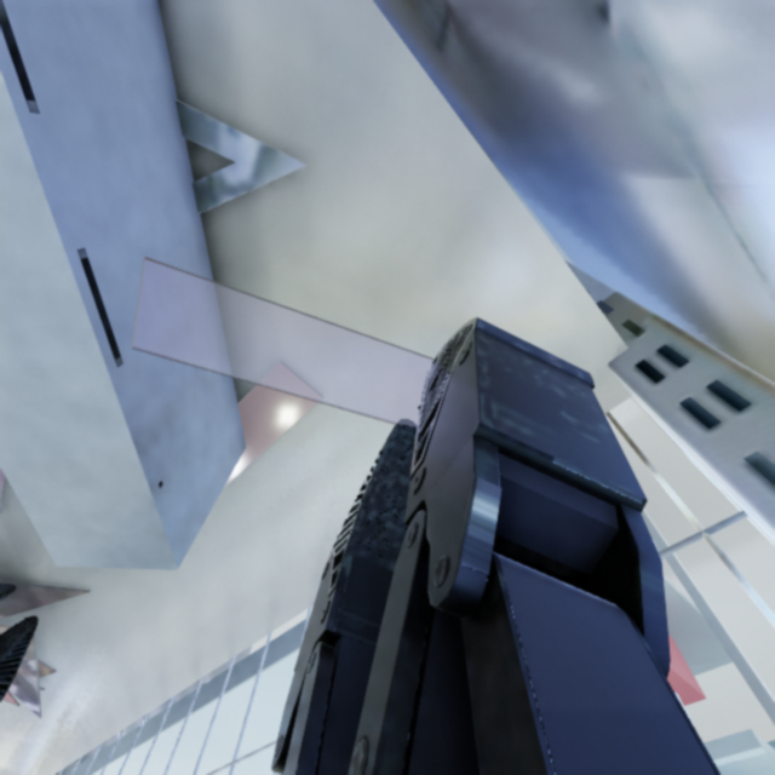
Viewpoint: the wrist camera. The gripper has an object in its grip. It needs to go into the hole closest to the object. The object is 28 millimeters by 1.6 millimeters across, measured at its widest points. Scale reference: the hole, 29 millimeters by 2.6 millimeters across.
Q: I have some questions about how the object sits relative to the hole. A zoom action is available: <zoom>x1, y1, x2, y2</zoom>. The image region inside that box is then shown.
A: <zoom>0, 0, 460, 460</zoom>
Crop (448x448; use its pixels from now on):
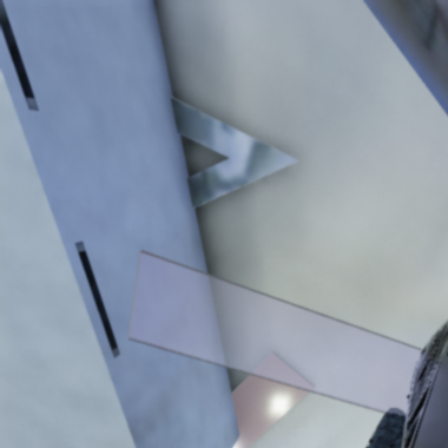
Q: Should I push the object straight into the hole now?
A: No. Tilt the object's back end 19 degrees up in the image and 17 degrees closer to the camera, pivoting on its leading end. Turn it 3 degrees clockwise, as seen from its back end. Move the object 1.8 mm down in the image and 1.4 mm farther from the camera. Then push it straight in.
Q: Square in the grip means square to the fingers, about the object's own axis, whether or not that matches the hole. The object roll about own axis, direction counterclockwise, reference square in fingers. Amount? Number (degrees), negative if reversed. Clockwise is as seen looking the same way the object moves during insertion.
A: -4
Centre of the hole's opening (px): [99, 303]
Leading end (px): [134, 297]
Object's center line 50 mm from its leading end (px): [305, 351]
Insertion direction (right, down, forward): [-1.00, -0.02, 0.03]
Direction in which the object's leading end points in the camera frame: [-0.91, -0.29, -0.30]
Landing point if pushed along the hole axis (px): [95, 296]
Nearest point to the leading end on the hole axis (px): [138, 303]
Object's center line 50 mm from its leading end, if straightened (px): [310, 299]
